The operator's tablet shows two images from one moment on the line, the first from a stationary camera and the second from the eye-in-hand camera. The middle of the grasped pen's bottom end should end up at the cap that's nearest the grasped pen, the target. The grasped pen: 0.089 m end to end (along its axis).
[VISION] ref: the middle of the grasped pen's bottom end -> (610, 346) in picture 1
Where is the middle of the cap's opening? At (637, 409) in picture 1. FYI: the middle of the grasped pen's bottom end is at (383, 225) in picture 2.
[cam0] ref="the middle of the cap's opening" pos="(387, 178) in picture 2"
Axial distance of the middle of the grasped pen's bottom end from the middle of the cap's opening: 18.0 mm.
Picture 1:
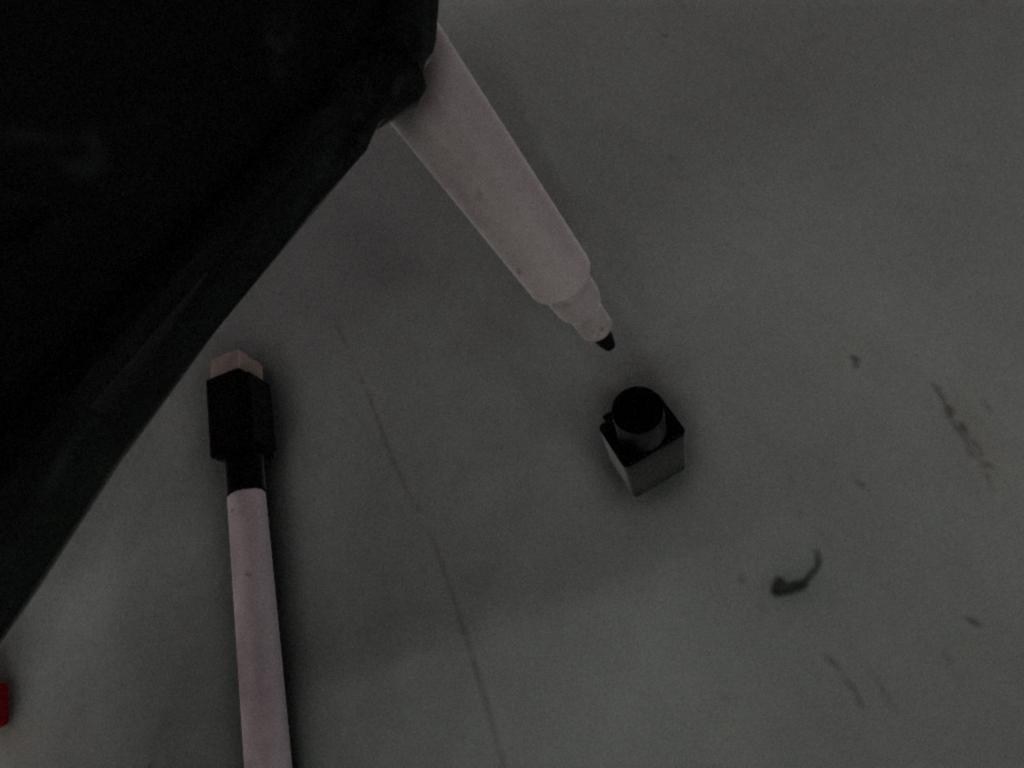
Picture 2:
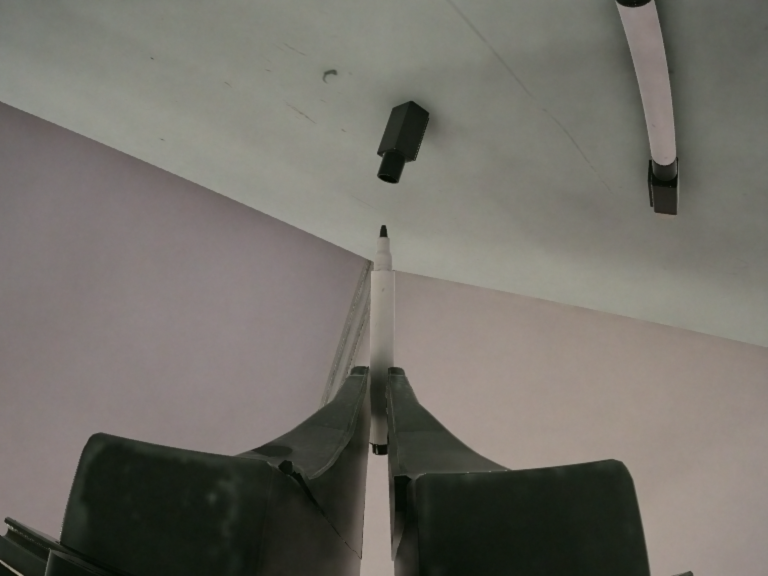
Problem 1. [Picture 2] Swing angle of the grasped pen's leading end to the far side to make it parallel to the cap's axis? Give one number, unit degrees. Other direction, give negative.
-1.6
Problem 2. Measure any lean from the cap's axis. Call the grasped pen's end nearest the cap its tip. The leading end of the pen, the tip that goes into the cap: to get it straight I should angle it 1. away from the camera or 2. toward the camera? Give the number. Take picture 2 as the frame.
2
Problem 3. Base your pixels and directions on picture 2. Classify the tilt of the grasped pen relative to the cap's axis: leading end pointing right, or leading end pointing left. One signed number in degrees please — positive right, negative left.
-16.2
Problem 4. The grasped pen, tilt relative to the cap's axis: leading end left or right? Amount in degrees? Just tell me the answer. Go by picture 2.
Left, 16.2°
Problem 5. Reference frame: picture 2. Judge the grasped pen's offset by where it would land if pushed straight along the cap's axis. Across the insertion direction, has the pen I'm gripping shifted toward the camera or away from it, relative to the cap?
It has shifted away from the camera.
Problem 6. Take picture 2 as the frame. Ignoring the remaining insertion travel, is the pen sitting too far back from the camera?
Yes.
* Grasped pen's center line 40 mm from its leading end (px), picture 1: (471, 155)
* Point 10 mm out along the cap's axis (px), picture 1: (632, 386)
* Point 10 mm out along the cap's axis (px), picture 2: (380, 201)
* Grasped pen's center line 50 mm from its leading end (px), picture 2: (382, 355)
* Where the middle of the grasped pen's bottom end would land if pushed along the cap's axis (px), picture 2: (396, 183)
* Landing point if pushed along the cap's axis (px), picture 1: (621, 392)
